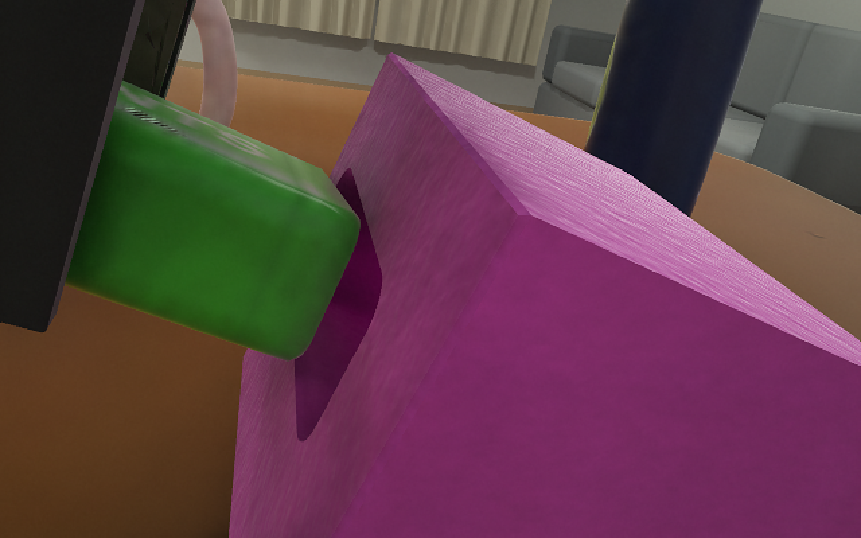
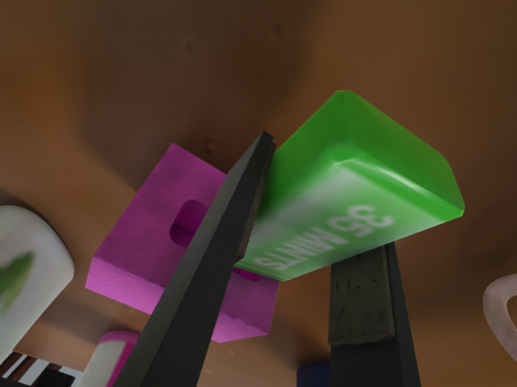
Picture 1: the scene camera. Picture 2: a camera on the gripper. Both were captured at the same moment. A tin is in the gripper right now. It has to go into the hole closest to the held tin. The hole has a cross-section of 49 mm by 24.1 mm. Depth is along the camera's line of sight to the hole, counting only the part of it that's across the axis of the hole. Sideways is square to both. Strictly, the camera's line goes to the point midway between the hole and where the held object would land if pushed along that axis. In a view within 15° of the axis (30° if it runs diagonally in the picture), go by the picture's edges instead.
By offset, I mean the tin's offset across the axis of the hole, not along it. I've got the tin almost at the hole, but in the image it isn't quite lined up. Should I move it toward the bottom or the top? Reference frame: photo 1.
bottom
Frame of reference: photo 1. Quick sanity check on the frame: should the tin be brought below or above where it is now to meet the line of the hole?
Below
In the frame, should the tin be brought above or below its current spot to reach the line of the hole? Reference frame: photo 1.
Below
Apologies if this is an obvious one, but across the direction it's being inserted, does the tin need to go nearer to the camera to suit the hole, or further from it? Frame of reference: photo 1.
nearer
